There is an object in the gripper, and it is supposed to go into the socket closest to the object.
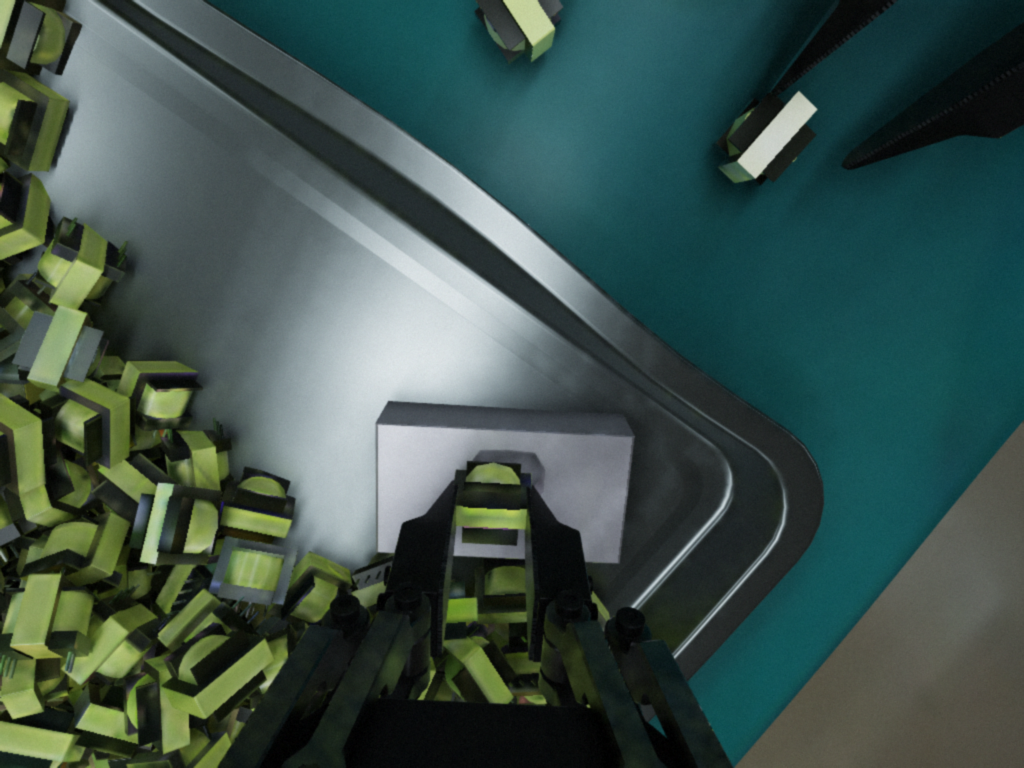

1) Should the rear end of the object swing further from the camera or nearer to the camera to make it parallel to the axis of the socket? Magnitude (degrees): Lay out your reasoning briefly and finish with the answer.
If it were straight, the object would be seen about 25° from end-on
It's seen about 36° from end-on
Its rear end leans 36 - 25 = 11° further from the camera, so its leading end points nearer to the camera
Answer: 11° nearer
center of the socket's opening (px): (505, 479)
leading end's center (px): (493, 481)
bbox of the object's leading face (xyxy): [455, 469, 531, 492]
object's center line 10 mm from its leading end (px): (491, 500)
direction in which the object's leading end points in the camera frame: [0.01, -0.45, 0.89]
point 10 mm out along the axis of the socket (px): (505, 492)
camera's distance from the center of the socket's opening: 21.0 cm
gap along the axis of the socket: 2.8 mm
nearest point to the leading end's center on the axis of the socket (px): (505, 482)
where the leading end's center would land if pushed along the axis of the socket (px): (493, 477)
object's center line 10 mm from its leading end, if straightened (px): (492, 495)
